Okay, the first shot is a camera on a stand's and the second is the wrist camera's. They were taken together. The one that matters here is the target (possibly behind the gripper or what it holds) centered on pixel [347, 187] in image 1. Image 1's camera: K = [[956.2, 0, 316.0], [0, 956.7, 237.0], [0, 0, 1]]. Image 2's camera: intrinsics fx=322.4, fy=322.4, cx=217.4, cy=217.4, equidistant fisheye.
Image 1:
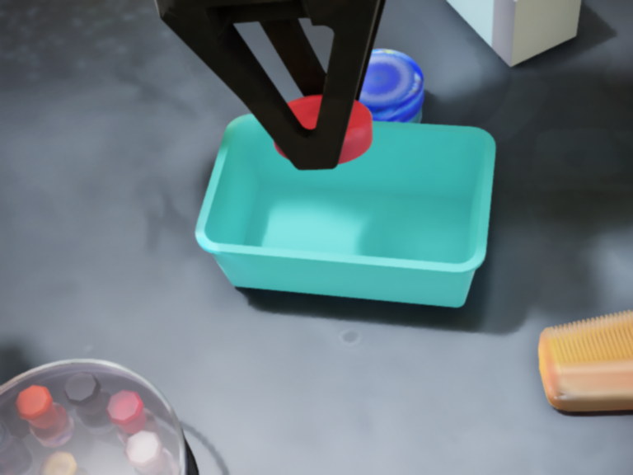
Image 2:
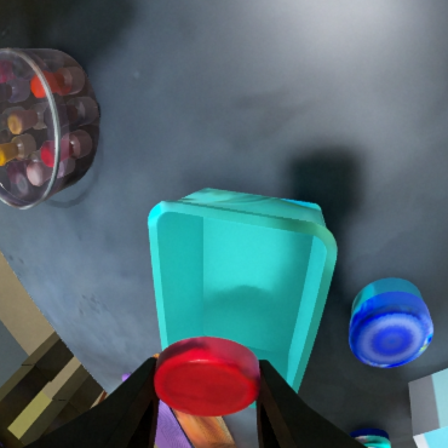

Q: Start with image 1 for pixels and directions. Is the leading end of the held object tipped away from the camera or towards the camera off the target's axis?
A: towards
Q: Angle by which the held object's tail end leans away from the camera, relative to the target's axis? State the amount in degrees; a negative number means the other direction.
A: 18
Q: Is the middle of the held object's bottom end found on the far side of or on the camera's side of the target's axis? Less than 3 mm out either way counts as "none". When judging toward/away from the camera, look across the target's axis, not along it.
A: none
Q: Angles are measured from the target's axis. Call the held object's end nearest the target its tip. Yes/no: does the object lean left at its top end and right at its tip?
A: no
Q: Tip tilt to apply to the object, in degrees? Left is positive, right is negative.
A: -6°
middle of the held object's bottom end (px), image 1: [323, 140]
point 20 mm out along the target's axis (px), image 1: [342, 153]
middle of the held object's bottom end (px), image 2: [207, 369]
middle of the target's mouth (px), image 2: [230, 331]
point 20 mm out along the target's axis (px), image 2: [215, 367]
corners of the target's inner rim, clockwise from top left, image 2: [155, 208], [330, 237], [283, 411], [172, 381]
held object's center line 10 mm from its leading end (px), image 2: [207, 393]
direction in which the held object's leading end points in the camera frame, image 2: [0.00, -0.44, 0.90]
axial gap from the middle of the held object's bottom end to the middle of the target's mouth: 26.7 mm
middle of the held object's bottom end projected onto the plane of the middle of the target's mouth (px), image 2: [230, 320]
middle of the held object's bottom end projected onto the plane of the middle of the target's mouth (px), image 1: [330, 186]
